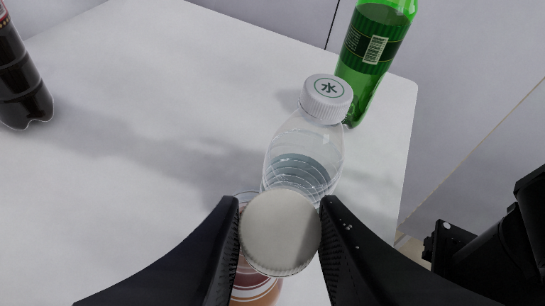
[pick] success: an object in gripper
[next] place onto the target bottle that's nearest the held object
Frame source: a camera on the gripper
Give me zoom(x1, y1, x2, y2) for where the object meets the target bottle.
zoom(180, 106, 380, 306)
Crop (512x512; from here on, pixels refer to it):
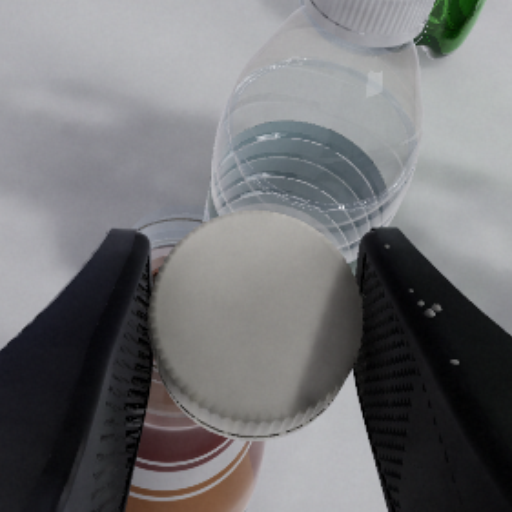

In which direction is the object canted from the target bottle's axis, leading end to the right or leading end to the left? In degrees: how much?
right, 4.5°

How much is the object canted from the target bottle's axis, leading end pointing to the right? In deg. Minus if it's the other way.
4.5

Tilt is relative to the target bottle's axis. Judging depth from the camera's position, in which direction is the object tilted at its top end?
Toward the camera's position

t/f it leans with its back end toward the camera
true

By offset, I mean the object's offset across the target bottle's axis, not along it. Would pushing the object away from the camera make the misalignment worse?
No

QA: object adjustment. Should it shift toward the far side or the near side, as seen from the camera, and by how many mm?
Far side, 14.1 mm

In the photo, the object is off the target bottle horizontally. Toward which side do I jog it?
The left side
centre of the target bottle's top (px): (188,262)
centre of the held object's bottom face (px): (252,335)
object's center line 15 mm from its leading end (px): (256,308)
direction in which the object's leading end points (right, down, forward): [-0.01, 0.50, 0.87]

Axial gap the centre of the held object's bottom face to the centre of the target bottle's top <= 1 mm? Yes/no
no
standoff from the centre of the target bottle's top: 7.5 mm
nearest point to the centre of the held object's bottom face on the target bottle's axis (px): (192,241)
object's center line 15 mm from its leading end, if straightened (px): (268,291)
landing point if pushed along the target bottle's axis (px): (246,354)
